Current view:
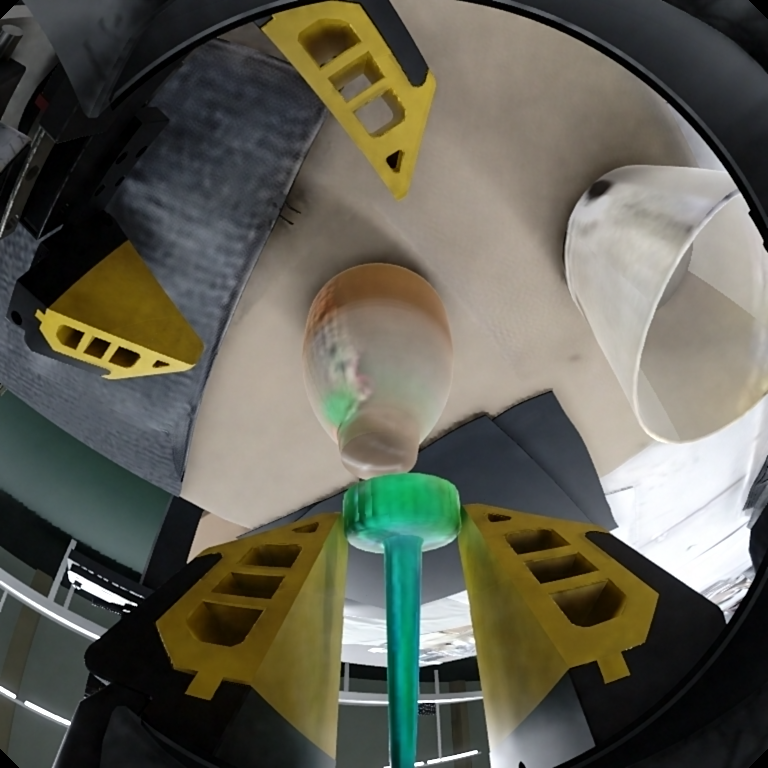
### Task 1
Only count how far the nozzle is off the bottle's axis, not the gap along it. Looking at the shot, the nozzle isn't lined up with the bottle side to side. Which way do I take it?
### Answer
Left
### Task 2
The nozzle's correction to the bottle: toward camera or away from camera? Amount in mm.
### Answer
Away from camera, 2.5 mm.
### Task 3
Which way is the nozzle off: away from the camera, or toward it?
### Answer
toward
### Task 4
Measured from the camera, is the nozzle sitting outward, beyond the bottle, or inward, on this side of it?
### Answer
Inward
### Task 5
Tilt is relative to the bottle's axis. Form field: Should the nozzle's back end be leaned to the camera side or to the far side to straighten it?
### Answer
The back end should be leaned 9.6° to the camera side.
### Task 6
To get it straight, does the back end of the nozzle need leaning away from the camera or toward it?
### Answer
Toward the camera
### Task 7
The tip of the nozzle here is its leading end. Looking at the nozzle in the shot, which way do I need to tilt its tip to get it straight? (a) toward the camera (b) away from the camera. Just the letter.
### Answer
b
